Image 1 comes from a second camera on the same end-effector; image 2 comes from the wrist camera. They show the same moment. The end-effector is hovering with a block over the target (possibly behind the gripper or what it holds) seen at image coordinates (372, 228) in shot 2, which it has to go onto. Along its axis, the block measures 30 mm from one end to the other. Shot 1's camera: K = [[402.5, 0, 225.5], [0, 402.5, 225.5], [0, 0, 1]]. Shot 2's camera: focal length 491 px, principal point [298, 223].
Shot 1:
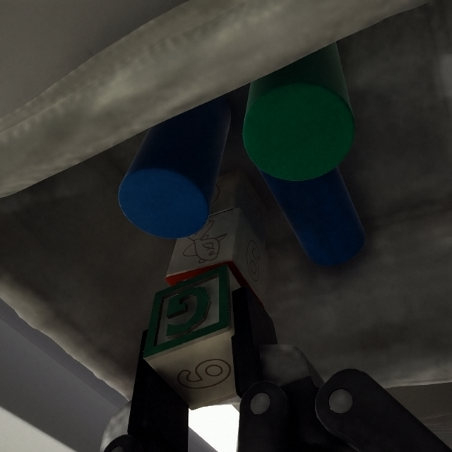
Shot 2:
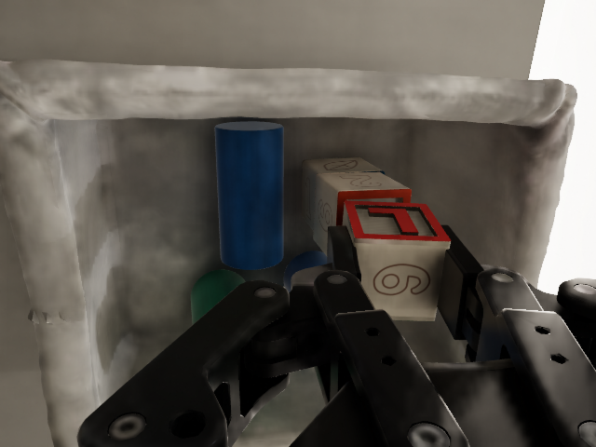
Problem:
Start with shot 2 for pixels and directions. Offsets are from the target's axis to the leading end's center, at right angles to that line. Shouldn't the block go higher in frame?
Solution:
Yes

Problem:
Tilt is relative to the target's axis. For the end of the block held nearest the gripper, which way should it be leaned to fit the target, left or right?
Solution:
right

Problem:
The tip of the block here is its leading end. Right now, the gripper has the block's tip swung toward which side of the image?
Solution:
Right

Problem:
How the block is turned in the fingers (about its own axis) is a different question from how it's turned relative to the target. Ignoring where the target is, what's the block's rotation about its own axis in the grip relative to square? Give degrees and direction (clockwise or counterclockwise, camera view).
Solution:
3° clockwise

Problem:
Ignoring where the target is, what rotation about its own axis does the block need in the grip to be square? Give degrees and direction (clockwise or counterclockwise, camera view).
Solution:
3° counterclockwise

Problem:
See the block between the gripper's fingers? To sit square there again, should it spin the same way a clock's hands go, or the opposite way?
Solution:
It should spin the opposite way to a clock's hands, by 3°.

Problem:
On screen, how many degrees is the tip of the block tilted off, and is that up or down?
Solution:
6°, up
